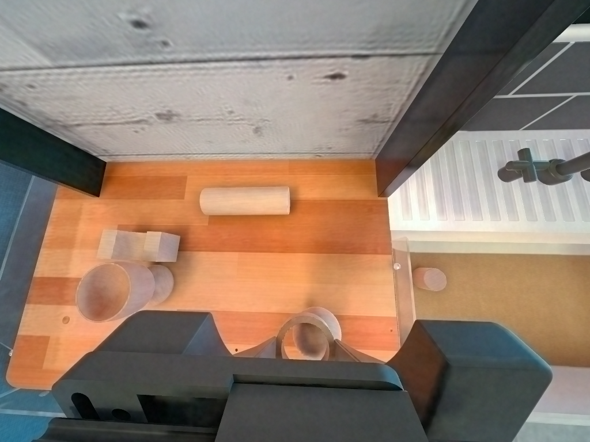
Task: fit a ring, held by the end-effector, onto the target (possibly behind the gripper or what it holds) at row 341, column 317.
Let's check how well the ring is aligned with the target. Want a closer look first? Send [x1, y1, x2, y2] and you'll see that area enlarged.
[250, 290, 350, 390]
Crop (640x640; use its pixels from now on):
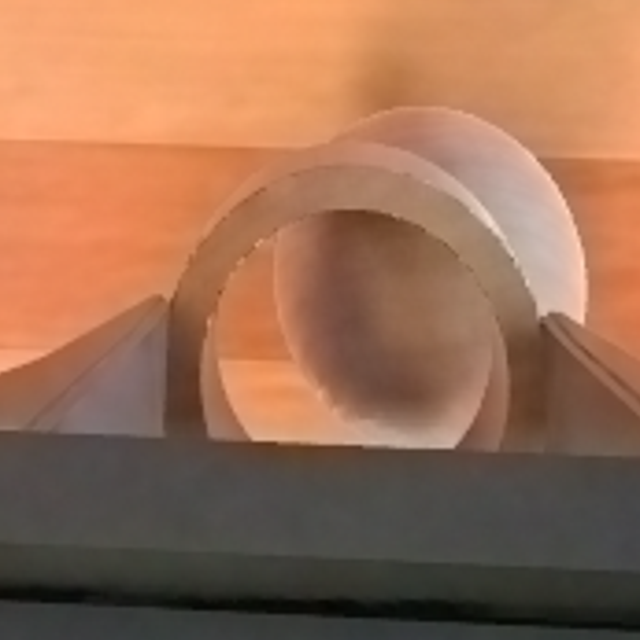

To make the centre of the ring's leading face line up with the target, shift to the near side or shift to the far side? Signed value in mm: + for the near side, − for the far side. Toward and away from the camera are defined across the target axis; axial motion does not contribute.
-1.0

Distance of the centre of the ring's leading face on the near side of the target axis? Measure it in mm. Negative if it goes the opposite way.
+1.0

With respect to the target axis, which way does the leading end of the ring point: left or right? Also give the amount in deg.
Left, 1 degree

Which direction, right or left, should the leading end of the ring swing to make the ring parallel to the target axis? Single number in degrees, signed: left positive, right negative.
-1

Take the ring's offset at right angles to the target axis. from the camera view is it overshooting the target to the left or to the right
to the left

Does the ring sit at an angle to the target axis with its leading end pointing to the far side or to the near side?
Far side

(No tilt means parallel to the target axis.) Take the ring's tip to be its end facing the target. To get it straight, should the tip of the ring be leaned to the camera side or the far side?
Lean it 4° to the camera side.

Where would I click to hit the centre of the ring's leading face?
(353, 332)

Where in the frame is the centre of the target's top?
(436, 328)

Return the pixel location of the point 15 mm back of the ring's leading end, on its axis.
(354, 376)

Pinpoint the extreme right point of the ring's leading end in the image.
(531, 324)

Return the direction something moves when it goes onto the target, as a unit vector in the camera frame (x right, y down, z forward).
[0.06, 0.21, 0.98]

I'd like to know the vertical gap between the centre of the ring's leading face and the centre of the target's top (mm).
3.1 mm

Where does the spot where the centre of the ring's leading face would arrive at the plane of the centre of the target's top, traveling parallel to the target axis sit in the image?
(353, 322)

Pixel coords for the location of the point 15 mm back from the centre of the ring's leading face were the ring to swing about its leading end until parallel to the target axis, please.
(352, 386)
